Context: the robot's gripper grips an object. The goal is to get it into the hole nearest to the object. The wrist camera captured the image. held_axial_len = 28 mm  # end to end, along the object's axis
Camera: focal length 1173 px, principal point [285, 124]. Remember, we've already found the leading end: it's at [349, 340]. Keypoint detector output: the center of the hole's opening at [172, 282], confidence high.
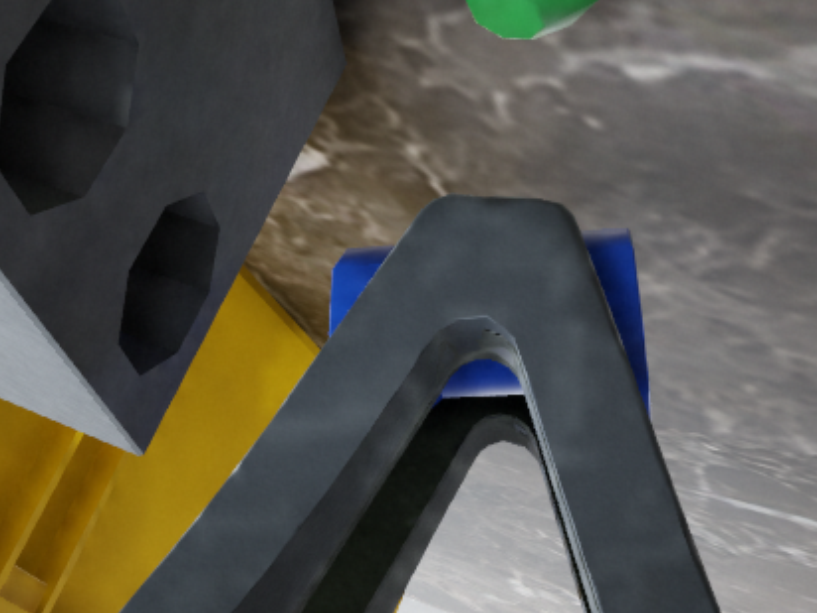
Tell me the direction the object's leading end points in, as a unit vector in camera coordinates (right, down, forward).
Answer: [-0.96, 0.10, 0.25]
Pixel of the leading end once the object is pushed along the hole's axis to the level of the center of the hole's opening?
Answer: [193, 286]
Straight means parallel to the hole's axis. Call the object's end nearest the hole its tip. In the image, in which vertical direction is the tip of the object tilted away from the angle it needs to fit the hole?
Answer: Down
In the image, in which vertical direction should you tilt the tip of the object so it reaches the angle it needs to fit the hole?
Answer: Up
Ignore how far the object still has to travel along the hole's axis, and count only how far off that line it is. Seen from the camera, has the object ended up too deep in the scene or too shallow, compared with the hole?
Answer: Too deep
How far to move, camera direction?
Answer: 5.2 mm toward the camera.
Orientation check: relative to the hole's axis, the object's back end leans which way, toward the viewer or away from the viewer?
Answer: away
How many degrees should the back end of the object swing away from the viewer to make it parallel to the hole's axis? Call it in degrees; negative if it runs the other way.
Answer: -3
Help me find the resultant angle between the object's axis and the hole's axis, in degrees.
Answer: 22°
